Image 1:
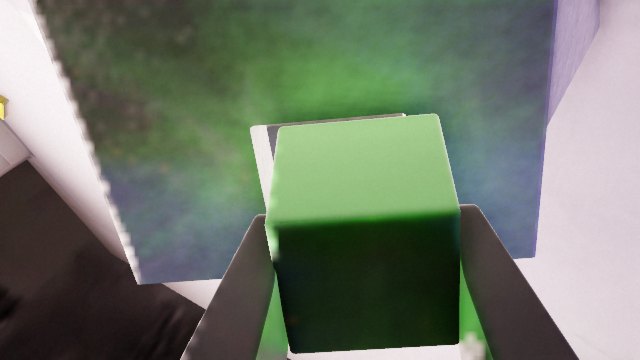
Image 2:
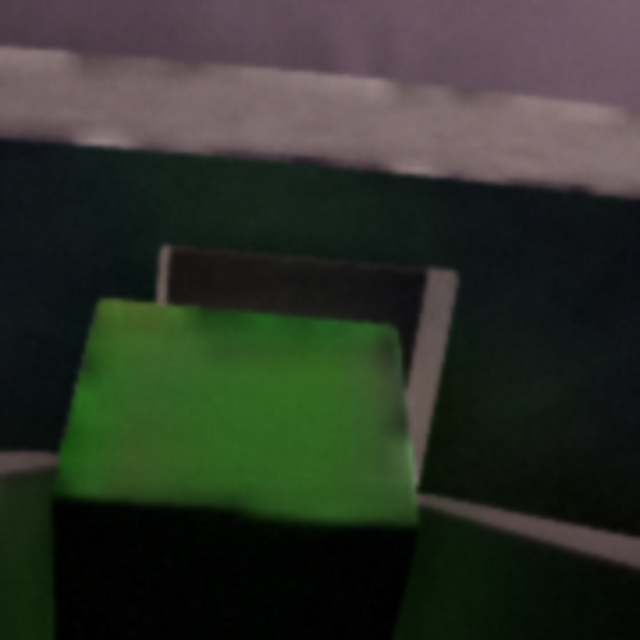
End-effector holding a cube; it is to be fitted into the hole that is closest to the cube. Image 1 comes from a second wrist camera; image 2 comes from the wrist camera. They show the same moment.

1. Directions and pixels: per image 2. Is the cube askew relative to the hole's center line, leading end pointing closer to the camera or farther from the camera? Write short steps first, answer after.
If it were straight, the cube would be seen about 36° from end-on
It's seen about 38° from end-on
Its back end leans 38 - 36 = 2° farther from the camera, so its leading end points closer to the camera
=> closer

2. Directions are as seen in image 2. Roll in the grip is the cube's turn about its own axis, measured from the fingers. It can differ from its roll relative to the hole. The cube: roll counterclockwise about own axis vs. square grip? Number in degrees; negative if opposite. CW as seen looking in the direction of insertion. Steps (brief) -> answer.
Across its leading end, its midline runs from (95, 414) to (377, 439)
Square in the fingers, that would run from (95, 411) to (376, 442)
So it's rolled about 2° counterclockwise
=> 2

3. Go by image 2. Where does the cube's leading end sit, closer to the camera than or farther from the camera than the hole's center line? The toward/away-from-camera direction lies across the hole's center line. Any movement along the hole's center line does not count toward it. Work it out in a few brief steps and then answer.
Image 2: leading end at (236, 427), hole at (295, 382)
Image 1: leading end at (363, 183), hole at (335, 182)
Let g be the gap along the axis, d the offset away from image 2's camera, and s the offset to the right in image 2
s ≈ -5.6 mm
In image 2 it looks 4.3 mm out along the axis: 0.56 g + 0.83 d + 0.03 s = 4.3
In image 1 it looks 0.2 mm out along the axis: 0.61 g - 0.78 d + 0.14 s = 0.2
Solving: g = 4.6 mm, d = 2.3 mm
=> farther

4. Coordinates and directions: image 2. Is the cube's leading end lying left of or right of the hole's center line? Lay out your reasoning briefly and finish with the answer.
Leading end at (236, 427), hole at (295, 382)
Gap along the axis ≈ 4.6 mm
Pushed straight in, it lands at (238, 400)
Its miss has a component of 57.2 px left
Scale that way ≈ 10.23 px/mm
Offset = 57.2 / 10.23 = 5.6 mm
=> left

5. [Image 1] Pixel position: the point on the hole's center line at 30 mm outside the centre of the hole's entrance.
(333, 300)

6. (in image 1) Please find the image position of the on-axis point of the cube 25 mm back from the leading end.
(367, 279)

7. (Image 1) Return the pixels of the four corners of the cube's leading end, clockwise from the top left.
(277, 124), (438, 111), (440, 236), (298, 246)

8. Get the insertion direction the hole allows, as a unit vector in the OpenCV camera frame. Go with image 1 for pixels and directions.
[0.02, -0.60, 0.80]

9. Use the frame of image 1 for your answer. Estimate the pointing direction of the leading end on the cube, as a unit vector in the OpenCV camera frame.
[0.02, -0.57, 0.82]

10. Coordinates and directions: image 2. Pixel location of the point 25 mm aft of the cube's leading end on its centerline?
(224, 619)

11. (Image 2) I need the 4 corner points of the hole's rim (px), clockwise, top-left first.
(159, 243), (460, 270), (415, 502), (148, 481)

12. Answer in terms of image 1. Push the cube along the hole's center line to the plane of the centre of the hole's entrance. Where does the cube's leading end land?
(362, 168)

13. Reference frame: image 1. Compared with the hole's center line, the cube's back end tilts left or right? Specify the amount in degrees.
0 degrees

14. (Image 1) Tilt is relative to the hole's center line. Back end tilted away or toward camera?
toward
